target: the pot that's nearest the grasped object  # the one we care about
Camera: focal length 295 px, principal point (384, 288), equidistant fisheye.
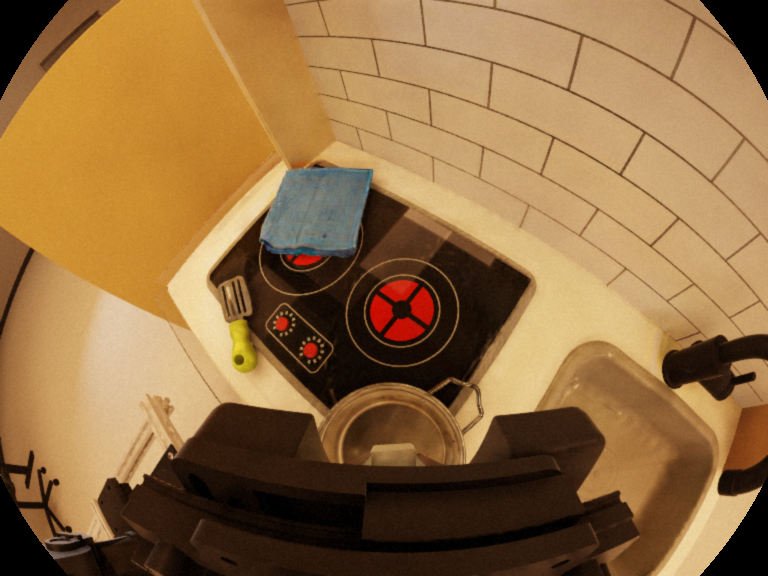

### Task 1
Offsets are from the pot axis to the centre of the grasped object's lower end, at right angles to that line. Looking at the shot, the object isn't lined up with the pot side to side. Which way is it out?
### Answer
Right
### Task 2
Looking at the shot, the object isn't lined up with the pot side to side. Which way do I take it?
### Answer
Left
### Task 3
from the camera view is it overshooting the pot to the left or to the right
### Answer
to the right
